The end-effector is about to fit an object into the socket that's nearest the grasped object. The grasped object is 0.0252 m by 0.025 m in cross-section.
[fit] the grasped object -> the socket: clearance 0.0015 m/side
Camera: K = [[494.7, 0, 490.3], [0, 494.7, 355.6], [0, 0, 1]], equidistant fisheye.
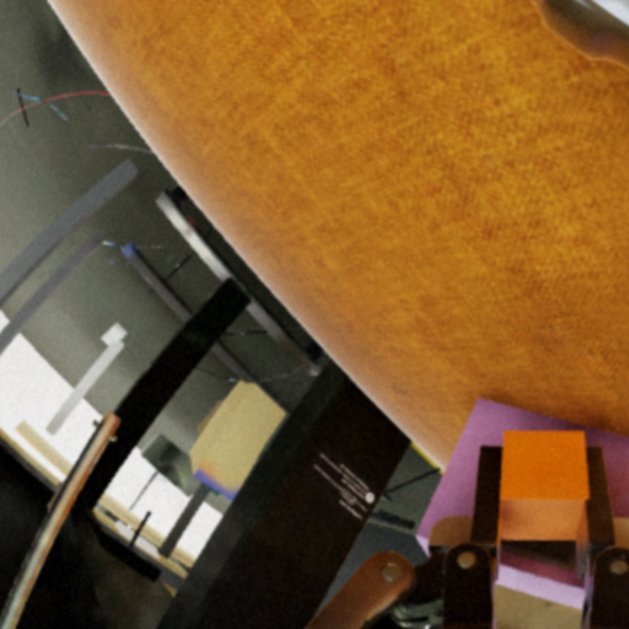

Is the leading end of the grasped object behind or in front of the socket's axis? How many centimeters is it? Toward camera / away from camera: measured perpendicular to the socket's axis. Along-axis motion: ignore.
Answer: behind, 0.04 cm
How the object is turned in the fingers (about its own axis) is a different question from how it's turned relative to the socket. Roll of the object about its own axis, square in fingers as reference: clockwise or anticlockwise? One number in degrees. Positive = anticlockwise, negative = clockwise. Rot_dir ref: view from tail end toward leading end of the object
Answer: 0.0
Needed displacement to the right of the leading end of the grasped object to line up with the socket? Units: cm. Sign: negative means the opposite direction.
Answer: -0.02
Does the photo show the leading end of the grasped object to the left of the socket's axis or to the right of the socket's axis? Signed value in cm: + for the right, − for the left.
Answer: 0.02
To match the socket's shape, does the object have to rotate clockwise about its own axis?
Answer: yes
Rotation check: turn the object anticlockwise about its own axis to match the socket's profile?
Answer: no
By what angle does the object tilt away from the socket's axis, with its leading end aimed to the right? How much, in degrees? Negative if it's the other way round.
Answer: -0.5
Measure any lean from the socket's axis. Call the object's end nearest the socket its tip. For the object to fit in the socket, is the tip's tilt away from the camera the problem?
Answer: No
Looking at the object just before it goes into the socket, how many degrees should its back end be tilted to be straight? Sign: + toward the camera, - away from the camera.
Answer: +9.5°
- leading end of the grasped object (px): x=541, y=507
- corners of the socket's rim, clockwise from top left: x=515, y=468, x=590, y=489, x=568, y=563, x=487, y=538
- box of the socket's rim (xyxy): [487, 468, 590, 563]
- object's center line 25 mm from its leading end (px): x=544, y=464
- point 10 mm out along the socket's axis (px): x=541, y=503
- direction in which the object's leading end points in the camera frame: [0.04, 0.75, 0.66]
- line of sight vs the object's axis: 31.0 deg
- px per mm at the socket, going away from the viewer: 2.7
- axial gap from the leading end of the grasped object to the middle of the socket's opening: 0.54 cm
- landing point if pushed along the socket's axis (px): x=541, y=513
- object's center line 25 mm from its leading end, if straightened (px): x=543, y=476
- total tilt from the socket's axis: 9.5 deg
